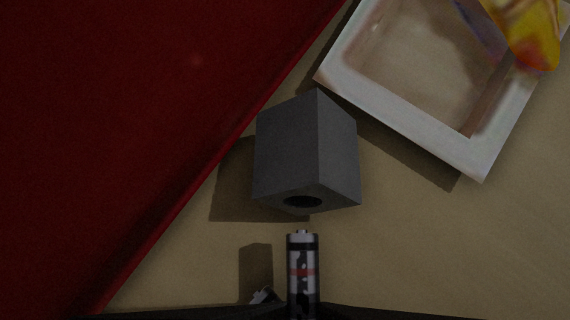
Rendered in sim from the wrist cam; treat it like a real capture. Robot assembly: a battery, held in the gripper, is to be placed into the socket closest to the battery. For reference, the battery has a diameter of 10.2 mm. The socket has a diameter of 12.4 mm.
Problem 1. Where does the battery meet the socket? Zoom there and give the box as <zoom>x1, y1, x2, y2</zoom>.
<zoom>200, 150, 370, 320</zoom>
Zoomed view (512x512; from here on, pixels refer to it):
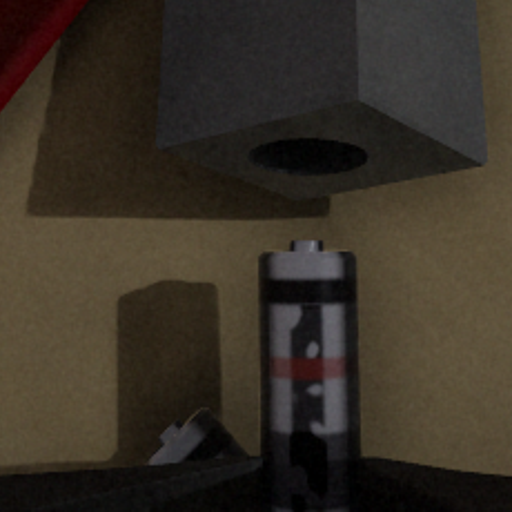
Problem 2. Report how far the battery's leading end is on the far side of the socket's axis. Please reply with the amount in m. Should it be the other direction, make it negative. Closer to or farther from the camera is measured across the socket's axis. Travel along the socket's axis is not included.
0.0034
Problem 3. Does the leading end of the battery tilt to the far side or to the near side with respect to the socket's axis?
Near side
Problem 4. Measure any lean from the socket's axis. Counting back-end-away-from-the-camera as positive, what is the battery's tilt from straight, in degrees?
15.2 degrees
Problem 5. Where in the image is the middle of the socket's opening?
[307, 157]
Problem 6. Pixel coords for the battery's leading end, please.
[306, 240]
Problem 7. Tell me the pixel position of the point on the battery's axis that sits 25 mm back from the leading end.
[311, 496]
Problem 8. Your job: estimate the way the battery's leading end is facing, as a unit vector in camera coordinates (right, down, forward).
[-0.01, -0.99, 0.16]
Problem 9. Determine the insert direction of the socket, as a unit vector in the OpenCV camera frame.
[0.02, -0.91, 0.41]
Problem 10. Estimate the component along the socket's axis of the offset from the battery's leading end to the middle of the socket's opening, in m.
0.0079 m
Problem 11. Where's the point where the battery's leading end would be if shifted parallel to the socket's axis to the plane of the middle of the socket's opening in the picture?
[306, 167]
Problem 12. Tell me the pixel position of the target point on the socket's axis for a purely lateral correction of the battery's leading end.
[308, 232]
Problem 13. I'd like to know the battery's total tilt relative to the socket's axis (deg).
15.3 degrees
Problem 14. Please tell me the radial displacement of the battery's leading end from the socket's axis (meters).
0.0034 m
